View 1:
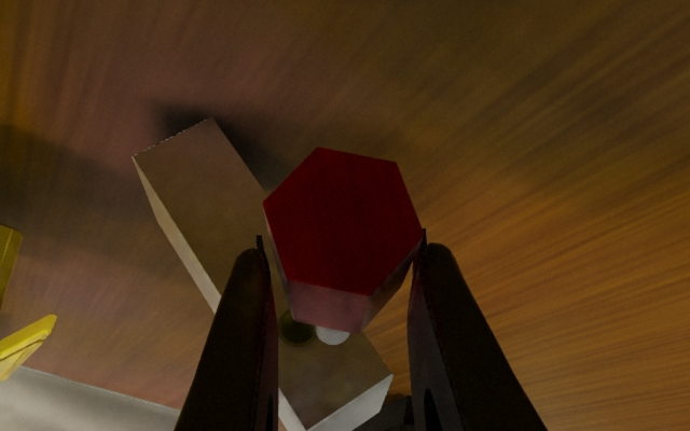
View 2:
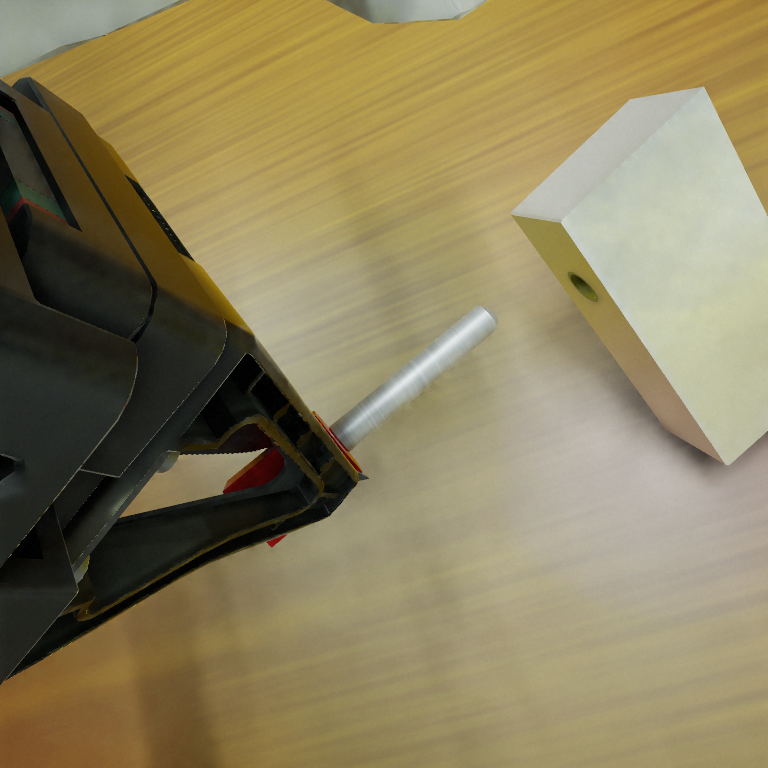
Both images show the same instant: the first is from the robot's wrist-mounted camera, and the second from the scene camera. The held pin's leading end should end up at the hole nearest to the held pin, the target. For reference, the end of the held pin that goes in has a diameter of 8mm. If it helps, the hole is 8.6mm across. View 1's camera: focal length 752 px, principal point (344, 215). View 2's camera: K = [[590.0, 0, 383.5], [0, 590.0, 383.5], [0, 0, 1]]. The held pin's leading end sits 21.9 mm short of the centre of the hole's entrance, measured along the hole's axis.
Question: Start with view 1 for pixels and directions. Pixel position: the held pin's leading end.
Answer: (333, 327)

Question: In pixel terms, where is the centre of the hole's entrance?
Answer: (298, 326)

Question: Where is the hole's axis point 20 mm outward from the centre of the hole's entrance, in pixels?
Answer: (297, 298)

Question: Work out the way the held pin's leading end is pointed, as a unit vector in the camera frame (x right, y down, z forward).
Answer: [-0.03, 0.32, 0.95]

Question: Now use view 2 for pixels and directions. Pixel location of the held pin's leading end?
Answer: (491, 314)

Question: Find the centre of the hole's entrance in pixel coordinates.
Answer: (582, 286)

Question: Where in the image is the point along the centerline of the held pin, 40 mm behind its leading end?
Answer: (369, 414)

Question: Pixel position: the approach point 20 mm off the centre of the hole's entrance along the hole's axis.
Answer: (524, 340)

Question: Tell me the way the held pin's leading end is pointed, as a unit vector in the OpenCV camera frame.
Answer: [0.77, -0.63, 0.08]

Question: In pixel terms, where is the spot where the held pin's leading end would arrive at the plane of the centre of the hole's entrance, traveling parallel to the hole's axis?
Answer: (555, 254)

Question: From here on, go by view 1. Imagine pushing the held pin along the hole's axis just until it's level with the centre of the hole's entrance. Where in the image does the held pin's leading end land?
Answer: (330, 356)

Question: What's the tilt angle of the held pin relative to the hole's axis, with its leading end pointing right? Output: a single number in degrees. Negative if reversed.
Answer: 1

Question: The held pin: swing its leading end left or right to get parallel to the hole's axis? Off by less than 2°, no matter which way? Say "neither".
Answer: neither

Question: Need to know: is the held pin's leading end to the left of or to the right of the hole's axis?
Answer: right

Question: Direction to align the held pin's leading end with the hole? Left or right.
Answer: left

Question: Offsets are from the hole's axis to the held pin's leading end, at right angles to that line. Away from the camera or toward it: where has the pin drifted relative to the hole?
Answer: Toward it

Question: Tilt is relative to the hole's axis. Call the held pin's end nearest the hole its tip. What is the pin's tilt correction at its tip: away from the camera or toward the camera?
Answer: The tip needs 9° toward the camera.

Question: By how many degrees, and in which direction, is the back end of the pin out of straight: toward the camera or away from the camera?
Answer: 9°, toward the camera
